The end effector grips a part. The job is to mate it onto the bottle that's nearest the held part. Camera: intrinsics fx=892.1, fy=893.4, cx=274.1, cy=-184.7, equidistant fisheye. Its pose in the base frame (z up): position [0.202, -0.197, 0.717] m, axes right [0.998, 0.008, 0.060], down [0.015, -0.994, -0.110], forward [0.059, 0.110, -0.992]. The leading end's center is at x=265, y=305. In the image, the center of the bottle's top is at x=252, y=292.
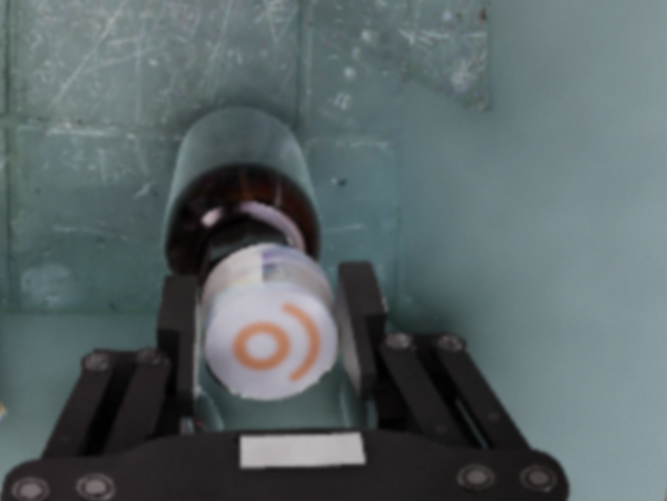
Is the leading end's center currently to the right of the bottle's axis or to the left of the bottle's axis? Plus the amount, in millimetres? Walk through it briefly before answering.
Leading end at x=265, y=305, bottle at x=252, y=292
Gap along the axis ≈ 12.6 mm
Pushed straight on, it lands at x=262, y=284
Its miss has a component of 11.1 px to the right
Scale that way ≈ 4.1 px/mm
Offset = 11.1 / 4.1 = 2.7 mm
So: right, 2.7 mm

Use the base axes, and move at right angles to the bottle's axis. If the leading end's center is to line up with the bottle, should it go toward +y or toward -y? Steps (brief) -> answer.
Move to the right ≈ -2.7 mm, along [1.00, 0.10, 0.00]
Move away from the viewer ≈ 1.9 mm, along [0.10, -1.00, 0.00]
y: -2.7 × 0.1 + 1.9 × -1.0 = -2.2 mm
So: -y

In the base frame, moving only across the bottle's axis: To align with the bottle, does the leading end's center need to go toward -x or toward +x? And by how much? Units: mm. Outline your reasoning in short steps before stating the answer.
Move to the right ≈ -2.7 mm, along [1.00, 0.10, 0.00]
Move away from the viewer ≈ 1.9 mm, along [0.10, -1.00, 0.00]
x: -2.7 × 1.0 + 1.9 × 0.1 = -2.5 mm
So: -x, 2.5 mm

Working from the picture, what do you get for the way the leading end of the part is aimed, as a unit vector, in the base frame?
[0.00, 0.00, -1.00]

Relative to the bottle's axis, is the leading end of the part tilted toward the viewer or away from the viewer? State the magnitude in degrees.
0°

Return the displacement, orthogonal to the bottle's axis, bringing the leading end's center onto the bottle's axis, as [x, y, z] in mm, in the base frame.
[-2.5, -2.1, 0.0]
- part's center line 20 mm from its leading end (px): x=270, y=343
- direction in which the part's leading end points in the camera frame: [-0.06, 0.11, 0.99]
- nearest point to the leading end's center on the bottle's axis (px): x=254, y=313
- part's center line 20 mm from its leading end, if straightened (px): x=270, y=343
